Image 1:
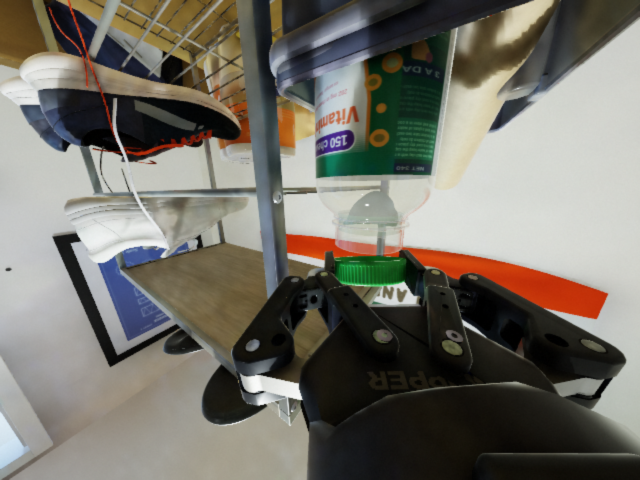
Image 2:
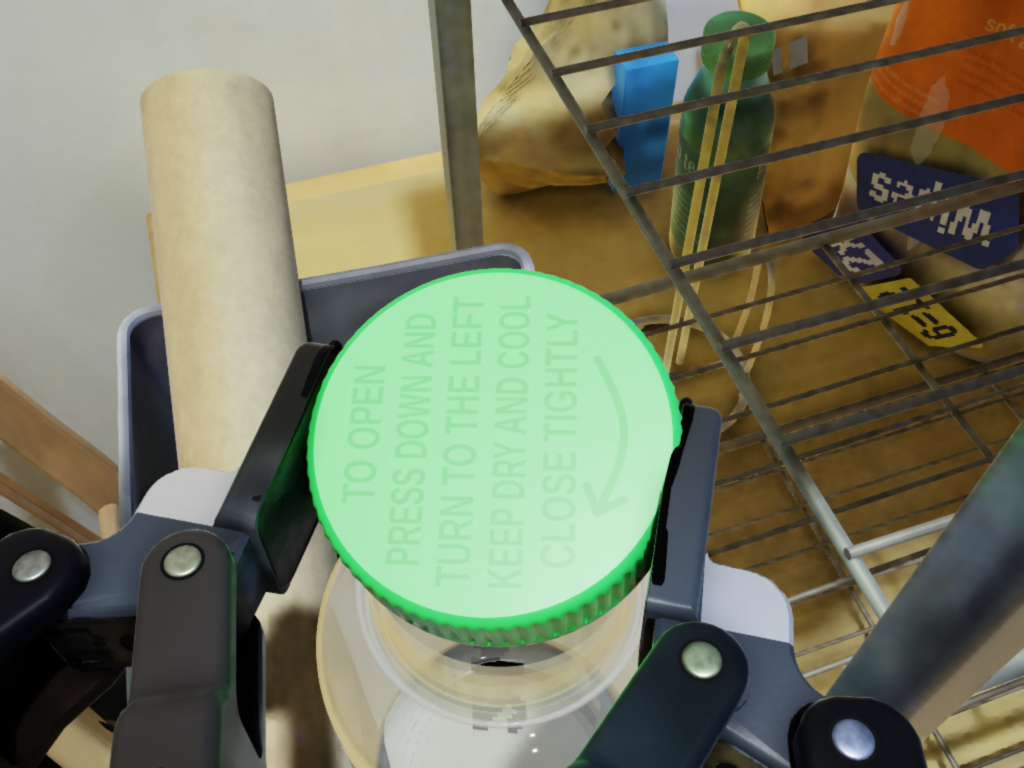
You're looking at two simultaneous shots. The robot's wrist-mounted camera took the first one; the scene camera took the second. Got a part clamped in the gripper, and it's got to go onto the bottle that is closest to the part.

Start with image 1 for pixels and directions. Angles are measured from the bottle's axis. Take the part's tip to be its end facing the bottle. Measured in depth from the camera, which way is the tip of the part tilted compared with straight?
Away from the camera
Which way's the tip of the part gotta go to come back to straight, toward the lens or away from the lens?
Toward
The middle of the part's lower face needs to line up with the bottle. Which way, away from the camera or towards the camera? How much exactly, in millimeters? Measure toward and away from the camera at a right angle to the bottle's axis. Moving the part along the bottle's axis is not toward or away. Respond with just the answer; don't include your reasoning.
towards, 6 mm
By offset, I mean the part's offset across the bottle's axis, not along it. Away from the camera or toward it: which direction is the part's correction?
Toward the camera.
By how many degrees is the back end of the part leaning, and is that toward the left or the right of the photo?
5°, toward the right.
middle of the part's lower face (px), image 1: [366, 258]
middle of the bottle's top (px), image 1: [367, 244]
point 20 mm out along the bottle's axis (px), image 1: [366, 267]
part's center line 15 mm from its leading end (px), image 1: [367, 276]
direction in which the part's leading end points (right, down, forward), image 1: [-0.02, -1.00, 0.02]
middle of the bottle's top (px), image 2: [502, 535]
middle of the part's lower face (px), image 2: [501, 464]
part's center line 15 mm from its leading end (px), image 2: [491, 437]
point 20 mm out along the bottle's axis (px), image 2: [500, 475]
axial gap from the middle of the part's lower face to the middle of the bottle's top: 14 mm
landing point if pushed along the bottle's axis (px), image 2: [503, 506]
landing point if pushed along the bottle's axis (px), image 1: [367, 242]
